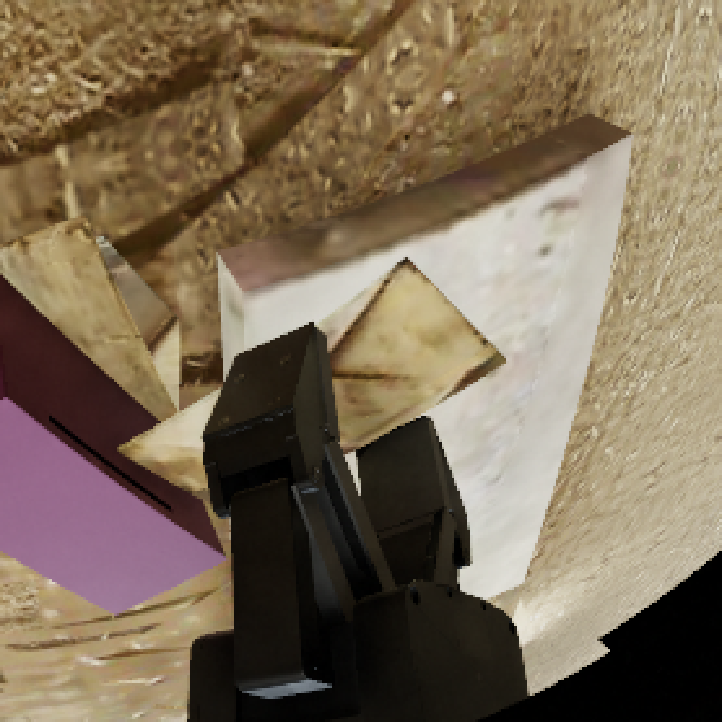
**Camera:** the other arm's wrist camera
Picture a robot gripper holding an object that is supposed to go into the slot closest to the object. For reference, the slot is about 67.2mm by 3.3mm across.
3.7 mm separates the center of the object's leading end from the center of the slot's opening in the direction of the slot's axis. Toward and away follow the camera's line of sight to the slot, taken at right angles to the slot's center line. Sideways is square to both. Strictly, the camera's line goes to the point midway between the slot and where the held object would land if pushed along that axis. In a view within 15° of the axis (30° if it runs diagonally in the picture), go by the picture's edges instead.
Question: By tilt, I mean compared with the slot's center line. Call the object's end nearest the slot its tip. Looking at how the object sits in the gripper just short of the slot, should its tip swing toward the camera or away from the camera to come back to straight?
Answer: Its tip should swing 11° toward the camera.
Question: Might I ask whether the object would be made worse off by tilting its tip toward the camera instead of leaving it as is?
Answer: No
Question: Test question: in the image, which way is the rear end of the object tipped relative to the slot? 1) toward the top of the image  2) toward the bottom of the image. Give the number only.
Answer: 2
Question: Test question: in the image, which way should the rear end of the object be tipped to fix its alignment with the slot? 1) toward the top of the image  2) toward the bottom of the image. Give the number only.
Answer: 1
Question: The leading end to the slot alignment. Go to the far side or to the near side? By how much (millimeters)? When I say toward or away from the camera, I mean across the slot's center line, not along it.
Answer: Hard to tell from this view: somewhere between 35.0 mm to the near side and 24.0 mm to the near side. A closer look or another angle would help.
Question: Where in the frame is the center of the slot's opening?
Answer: (115, 469)
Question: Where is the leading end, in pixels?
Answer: (172, 482)
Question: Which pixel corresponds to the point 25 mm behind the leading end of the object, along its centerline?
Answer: (237, 451)
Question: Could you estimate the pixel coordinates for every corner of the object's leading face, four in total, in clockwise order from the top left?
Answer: (116, 447), (221, 506), (222, 511), (117, 452)
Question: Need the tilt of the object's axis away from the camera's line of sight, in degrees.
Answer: 64
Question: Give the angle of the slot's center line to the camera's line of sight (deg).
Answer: 72
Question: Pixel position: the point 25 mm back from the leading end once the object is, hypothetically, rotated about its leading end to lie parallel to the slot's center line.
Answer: (236, 444)
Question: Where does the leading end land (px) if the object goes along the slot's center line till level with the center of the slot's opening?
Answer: (163, 487)
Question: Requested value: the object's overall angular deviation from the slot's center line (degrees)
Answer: 12
